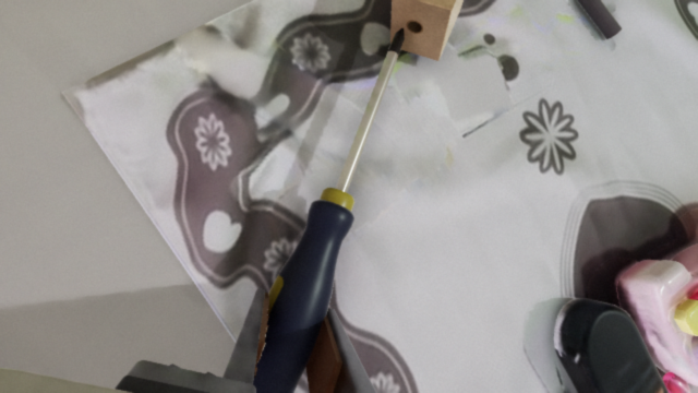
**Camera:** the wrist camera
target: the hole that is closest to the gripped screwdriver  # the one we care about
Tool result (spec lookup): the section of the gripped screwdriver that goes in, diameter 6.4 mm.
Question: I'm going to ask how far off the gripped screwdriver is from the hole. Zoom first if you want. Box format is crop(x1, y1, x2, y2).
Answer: crop(350, 0, 460, 110)
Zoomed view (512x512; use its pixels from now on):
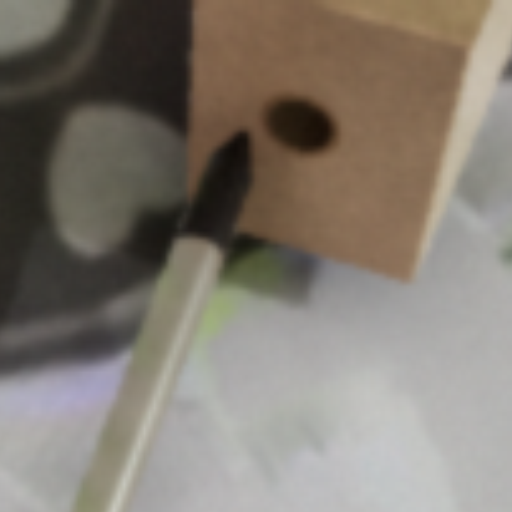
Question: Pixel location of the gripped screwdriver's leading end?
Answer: (243, 134)
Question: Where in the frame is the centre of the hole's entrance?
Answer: (300, 125)
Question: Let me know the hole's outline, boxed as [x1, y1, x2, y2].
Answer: [268, 99, 333, 150]
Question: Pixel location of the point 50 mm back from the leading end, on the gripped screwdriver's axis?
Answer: (104, 499)
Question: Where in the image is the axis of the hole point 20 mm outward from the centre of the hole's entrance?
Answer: (238, 266)
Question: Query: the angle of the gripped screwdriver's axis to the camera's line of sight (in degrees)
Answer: 52°
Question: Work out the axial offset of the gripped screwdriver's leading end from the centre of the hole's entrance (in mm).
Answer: 2.1 mm
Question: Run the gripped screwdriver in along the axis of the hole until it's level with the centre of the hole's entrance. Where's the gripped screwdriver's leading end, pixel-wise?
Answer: (250, 120)
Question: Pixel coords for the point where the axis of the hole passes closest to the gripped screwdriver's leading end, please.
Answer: (294, 140)
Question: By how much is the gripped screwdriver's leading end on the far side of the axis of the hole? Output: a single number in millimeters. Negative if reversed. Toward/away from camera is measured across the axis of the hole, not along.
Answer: 2.9
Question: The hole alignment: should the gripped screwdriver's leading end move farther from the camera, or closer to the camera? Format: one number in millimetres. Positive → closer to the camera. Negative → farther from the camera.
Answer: 2.9
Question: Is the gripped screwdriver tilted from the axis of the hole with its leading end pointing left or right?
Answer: Left
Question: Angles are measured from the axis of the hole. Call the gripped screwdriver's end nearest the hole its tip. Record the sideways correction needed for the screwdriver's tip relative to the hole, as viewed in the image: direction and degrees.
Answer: Right, 3°
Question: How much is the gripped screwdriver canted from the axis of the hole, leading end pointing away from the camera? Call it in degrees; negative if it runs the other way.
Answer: 1
